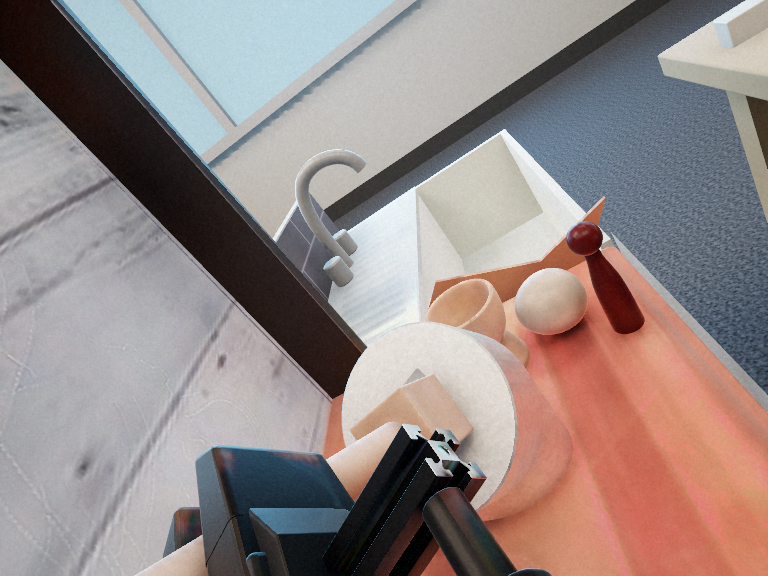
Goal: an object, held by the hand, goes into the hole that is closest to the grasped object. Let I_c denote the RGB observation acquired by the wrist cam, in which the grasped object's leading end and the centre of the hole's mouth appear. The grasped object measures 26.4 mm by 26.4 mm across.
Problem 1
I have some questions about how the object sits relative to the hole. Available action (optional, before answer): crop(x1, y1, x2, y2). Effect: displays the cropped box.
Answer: crop(210, 246, 540, 576)
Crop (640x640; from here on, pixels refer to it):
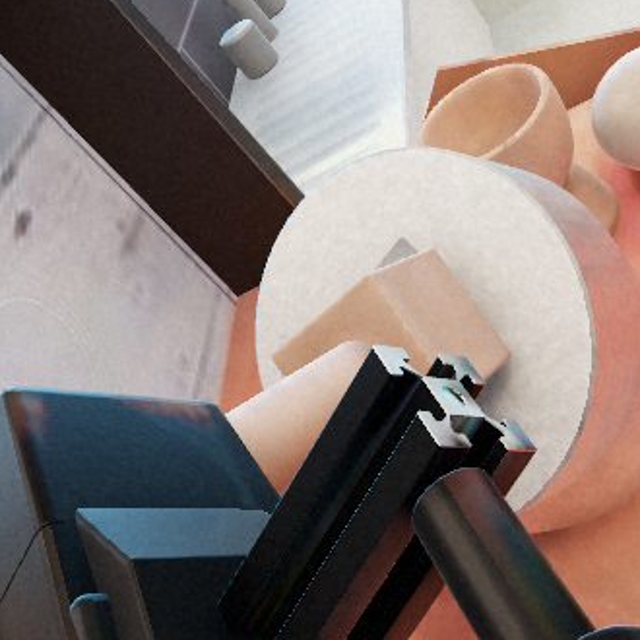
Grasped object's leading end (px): (426, 335)

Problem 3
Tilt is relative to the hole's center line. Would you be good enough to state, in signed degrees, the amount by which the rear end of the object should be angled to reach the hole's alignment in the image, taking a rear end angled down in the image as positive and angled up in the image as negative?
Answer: -10°

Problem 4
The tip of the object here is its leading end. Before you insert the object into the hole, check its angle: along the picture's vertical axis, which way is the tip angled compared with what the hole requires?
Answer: Up
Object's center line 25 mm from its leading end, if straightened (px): (365, 342)
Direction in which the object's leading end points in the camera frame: [0.44, 0.01, 0.90]
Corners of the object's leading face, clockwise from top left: (344, 317), (433, 245), (514, 354), (418, 424)

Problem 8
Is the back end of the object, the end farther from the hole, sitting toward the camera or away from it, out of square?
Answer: Toward the camera

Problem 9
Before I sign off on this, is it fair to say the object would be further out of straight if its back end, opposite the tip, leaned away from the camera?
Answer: No
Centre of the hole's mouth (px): (406, 335)
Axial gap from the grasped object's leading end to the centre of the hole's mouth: 5 mm

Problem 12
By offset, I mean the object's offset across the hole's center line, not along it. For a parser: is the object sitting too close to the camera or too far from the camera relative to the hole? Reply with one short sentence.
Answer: It is too close to the camera.
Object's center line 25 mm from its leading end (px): (377, 366)
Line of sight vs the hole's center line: 28 degrees

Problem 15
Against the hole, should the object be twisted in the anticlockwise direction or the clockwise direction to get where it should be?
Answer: anticlockwise

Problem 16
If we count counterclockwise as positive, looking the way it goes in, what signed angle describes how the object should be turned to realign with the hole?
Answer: 13°

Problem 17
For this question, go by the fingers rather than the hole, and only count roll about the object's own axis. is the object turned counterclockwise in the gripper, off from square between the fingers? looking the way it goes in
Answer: no

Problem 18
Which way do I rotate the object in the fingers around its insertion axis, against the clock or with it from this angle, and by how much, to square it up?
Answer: Against the clock, 18°
